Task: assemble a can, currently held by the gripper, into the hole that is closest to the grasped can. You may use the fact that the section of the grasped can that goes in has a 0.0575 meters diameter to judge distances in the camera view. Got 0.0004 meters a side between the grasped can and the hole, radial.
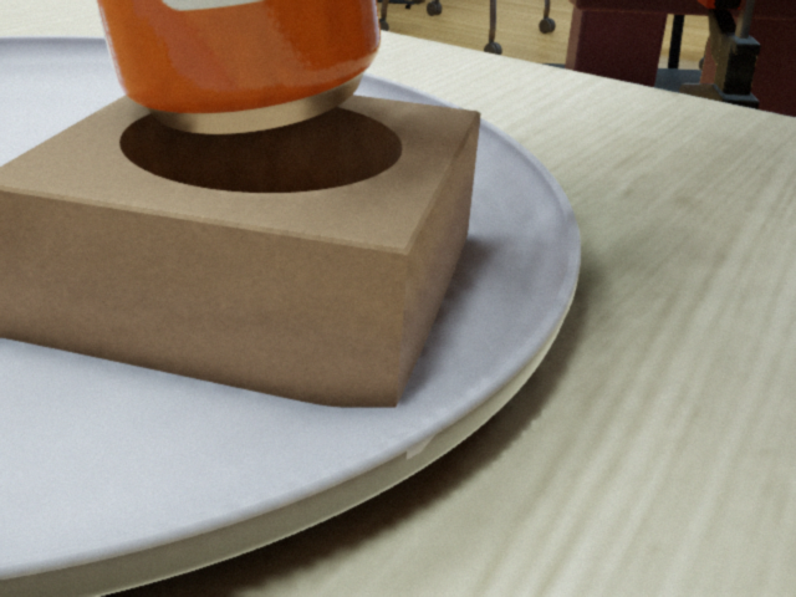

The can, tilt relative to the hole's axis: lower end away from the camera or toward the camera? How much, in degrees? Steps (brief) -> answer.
If it were straight, the can would be seen about 73° from end-on
It's seen about 71° from end-on
Its upper end leans 73 - 71 = 2° toward the camera, so its lower end points away from the camera
Final answer: Away, 2 degrees

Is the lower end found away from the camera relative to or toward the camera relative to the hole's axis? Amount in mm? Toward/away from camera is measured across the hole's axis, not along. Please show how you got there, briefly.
Lower end at (257, 93), hole at (263, 139)
Gap along the axis ≈ 4.8 mm
Pushed straight in, it lands at (257, 114)
Its miss has a component of 24.7 px away from the camera
Scale that way ≈ 1.5 px/mm
Offset = 24.7 / 1.5 = 16.5 mm
Final answer: Away, 16.5 mm

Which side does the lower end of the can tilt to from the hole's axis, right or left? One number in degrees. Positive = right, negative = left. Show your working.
Lower end at (257, 93)
10 mm back along its center line: (248, 49)
If it were straight, that would be at (256, 48)
The difference has a component of 8.0 px left
At about 4.67 px/mm, that's 8.0 / 4.67 = 1.7 mm
Its upper end leans asin(1.7 / 10) = 10° that way, so its lower end points right
Final answer: 10
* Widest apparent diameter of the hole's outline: 283 px
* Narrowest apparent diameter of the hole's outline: 95 px
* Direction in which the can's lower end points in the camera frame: [0.10, 0.84, 0.53]
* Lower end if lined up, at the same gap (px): (263, 117)
